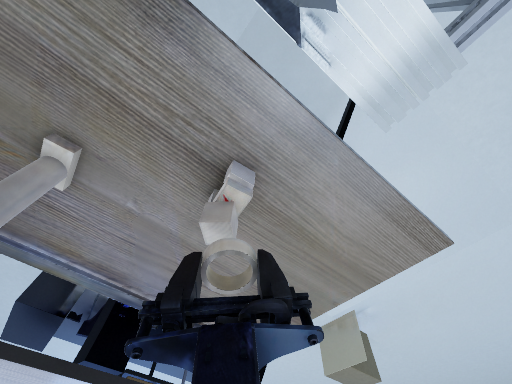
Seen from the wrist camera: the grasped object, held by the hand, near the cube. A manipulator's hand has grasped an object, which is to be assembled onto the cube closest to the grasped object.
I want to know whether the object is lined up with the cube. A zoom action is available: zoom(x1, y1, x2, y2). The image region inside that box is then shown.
zoom(160, 180, 300, 320)
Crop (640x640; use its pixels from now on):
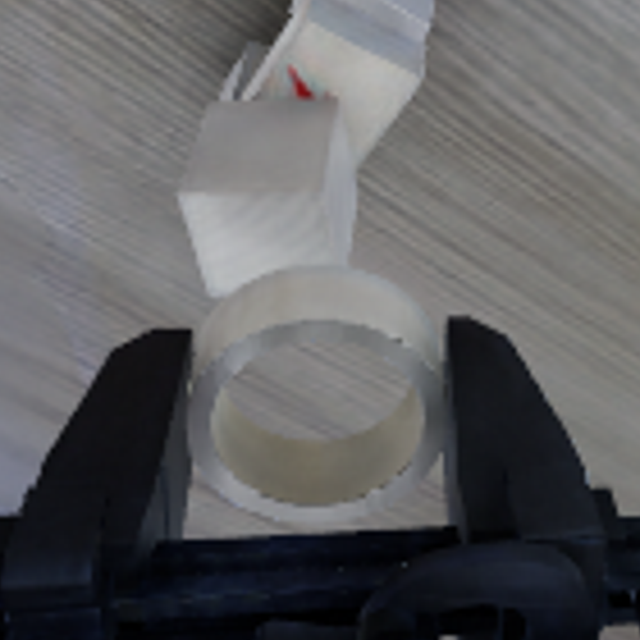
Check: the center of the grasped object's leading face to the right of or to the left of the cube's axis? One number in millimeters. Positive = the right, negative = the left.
14.6
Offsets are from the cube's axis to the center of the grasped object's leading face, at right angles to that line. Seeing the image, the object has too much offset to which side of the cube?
The right
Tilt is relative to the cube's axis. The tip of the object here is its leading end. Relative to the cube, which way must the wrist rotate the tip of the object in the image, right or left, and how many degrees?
Right, 5 degrees
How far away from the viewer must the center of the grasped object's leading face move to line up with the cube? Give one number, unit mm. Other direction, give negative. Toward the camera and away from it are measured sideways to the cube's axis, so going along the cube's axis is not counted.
12.7
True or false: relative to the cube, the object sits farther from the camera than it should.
False
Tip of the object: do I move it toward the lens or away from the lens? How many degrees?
Toward the lens, 12°
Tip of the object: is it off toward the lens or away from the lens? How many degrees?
Away from the lens, 12°
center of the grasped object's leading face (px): (318, 365)
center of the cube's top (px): (262, 246)
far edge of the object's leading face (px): (299, 460)
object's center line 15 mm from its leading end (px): (318, 426)
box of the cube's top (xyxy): [175, 190, 344, 299]
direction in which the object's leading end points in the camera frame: [-0.09, -0.39, 0.91]
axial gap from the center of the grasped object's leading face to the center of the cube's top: 37.6 mm
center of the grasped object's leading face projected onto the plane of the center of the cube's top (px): (343, 215)
